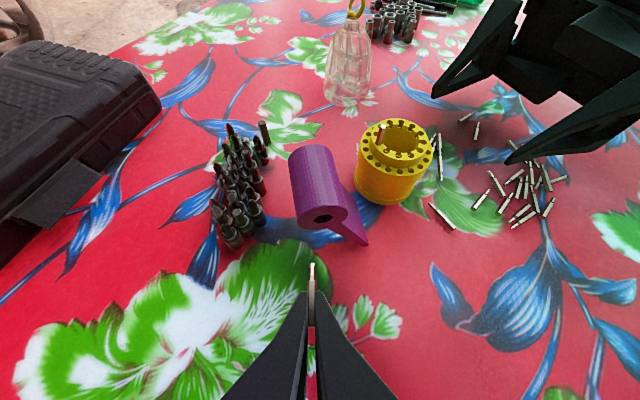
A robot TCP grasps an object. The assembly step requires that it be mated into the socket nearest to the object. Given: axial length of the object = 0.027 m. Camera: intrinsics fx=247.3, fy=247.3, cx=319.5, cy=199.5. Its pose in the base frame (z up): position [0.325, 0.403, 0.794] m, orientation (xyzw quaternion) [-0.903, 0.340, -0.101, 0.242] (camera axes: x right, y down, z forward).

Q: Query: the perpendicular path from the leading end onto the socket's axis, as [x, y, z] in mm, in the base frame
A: [7.9, -4.7, 2.5]

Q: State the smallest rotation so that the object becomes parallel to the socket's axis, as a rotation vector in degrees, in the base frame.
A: [2, -1, 11]

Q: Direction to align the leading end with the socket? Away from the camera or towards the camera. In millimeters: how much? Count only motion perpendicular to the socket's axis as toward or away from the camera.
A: towards, 1.8 mm

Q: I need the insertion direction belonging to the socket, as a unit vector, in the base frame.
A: [0.51, 0.86, 0.00]

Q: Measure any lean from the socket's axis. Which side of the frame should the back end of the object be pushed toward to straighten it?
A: Right

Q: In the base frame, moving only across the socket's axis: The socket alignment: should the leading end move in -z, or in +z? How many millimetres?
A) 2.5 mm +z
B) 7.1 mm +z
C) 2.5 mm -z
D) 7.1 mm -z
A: A

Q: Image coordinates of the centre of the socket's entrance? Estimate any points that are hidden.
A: [323, 218]

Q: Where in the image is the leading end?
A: [312, 263]

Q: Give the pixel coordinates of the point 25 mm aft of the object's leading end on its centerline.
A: [311, 321]

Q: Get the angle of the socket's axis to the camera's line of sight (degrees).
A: 65°

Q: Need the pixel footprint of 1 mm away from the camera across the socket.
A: 0.8

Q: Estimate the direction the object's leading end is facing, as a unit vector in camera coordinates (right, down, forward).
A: [0.00, -0.84, 0.55]

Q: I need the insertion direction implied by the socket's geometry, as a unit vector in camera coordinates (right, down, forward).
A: [-0.19, -0.85, 0.49]

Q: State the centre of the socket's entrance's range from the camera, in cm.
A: 12.6 cm

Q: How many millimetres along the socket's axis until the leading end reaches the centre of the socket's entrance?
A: 20.6 mm

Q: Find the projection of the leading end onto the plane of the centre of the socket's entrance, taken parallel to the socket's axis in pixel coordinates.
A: [305, 223]
